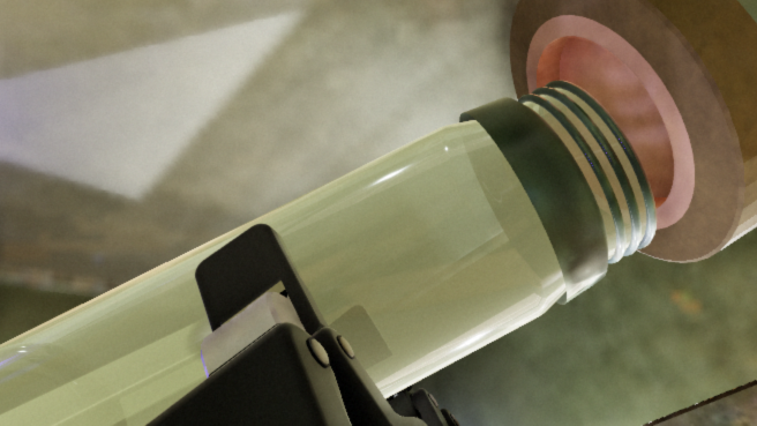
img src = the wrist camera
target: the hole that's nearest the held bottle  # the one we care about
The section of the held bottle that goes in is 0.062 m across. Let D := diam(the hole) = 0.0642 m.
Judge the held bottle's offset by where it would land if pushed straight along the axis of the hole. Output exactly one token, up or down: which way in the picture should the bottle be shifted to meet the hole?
up
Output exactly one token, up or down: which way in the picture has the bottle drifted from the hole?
down
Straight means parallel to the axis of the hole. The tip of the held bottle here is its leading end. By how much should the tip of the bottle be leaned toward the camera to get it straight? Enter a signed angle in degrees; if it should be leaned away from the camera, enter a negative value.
-5°
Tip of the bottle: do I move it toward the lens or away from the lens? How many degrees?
Away from the lens, 5°
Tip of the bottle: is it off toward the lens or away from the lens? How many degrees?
Toward the lens, 5°
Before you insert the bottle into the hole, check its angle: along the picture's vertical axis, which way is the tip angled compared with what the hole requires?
Down
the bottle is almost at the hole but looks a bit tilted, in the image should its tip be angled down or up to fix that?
its tip should be angled up.
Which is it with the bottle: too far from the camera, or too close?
Too far from the camera, 2.8 mm.
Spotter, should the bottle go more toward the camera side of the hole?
Yes
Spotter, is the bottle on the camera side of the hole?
No
